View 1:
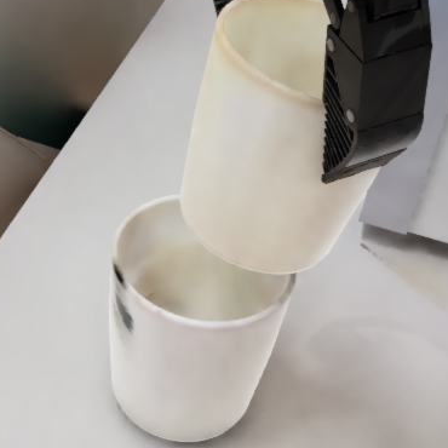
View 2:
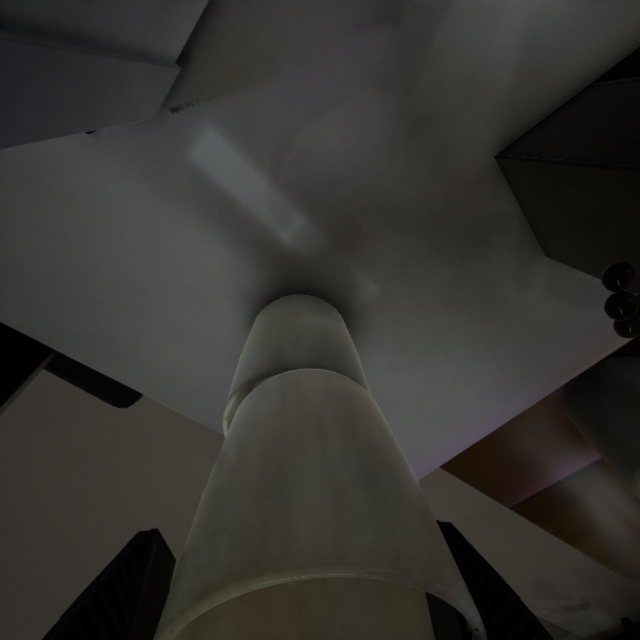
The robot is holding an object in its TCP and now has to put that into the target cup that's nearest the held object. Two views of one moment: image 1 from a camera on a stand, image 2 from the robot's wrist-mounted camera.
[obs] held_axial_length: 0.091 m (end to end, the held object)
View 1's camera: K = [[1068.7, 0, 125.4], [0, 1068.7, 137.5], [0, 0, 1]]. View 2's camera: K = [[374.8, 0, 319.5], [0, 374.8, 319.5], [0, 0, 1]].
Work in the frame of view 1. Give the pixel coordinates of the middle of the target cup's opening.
[204, 254]
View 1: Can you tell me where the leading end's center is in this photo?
[253, 223]
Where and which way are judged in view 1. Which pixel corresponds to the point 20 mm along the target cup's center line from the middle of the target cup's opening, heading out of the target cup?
[210, 221]
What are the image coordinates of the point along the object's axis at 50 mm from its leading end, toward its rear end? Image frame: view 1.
[288, 130]
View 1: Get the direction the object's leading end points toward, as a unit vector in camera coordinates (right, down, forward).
[-0.21, 0.79, 0.58]
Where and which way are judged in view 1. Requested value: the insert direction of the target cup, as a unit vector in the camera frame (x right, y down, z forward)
[-0.08, 0.78, 0.62]
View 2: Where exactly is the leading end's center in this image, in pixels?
[307, 427]
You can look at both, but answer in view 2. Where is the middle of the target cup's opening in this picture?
[300, 428]
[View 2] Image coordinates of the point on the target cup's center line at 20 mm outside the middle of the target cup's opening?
[301, 460]
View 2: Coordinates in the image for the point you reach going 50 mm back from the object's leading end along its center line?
[313, 526]
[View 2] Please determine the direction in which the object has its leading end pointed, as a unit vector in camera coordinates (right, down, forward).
[-0.07, -0.40, 0.91]
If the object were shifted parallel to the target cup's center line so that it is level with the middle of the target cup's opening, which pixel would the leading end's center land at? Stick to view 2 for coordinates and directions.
[307, 401]
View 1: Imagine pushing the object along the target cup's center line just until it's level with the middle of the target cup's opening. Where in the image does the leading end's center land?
[247, 251]
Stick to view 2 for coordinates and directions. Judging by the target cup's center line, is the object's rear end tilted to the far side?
No
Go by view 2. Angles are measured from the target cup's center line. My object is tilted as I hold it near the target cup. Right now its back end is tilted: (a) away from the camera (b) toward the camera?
b
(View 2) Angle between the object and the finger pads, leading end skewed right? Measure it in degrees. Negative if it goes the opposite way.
-1
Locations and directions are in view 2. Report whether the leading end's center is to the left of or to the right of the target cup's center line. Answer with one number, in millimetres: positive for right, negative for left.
3.6
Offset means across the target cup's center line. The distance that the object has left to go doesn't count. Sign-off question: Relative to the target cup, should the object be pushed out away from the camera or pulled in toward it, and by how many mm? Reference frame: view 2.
Out away from the camera, 19.3 mm
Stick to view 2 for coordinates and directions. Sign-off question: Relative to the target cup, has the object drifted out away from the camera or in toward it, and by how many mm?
In toward the camera, 19.3 mm
